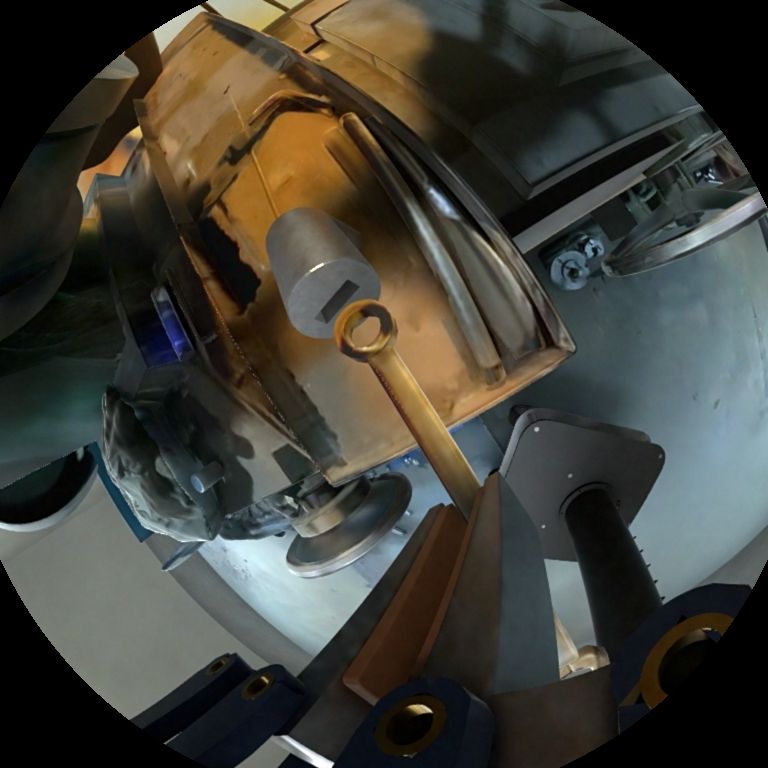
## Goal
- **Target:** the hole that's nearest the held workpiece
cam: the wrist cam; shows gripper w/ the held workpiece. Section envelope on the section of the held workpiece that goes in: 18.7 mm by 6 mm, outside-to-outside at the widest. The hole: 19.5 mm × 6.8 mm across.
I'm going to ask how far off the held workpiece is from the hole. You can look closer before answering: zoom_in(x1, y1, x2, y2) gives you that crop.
zoom_in(220, 180, 540, 500)
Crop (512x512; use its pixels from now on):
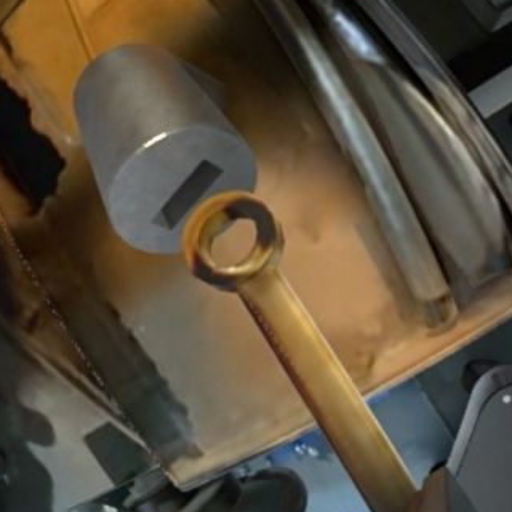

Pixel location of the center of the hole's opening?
(186, 196)

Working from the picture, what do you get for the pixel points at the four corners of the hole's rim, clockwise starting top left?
(204, 158), (224, 170), (171, 230), (149, 222)

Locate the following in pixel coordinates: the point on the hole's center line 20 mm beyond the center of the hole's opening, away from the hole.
(219, 255)

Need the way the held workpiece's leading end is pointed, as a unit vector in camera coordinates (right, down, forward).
[-0.50, -0.81, 0.31]

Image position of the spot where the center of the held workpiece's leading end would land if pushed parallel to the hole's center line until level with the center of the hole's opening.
(189, 172)

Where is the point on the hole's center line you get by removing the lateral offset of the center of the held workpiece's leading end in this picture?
(206, 231)

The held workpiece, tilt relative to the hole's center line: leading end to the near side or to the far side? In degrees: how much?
10.8° to the near side

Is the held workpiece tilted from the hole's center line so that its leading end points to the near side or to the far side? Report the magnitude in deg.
10.8° to the near side

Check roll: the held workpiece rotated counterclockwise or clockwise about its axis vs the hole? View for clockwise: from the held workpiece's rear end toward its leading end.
clockwise

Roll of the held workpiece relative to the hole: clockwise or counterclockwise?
clockwise

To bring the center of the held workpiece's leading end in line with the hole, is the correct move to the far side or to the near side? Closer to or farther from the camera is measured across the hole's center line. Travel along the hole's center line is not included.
far side

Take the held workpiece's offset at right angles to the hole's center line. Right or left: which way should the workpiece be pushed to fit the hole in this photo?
It should be pushed to the left.

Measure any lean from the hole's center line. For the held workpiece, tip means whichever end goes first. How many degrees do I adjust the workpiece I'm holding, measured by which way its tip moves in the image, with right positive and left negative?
1.9°

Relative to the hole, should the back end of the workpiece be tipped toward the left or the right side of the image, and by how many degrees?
Toward the left side, 1.9 degrees
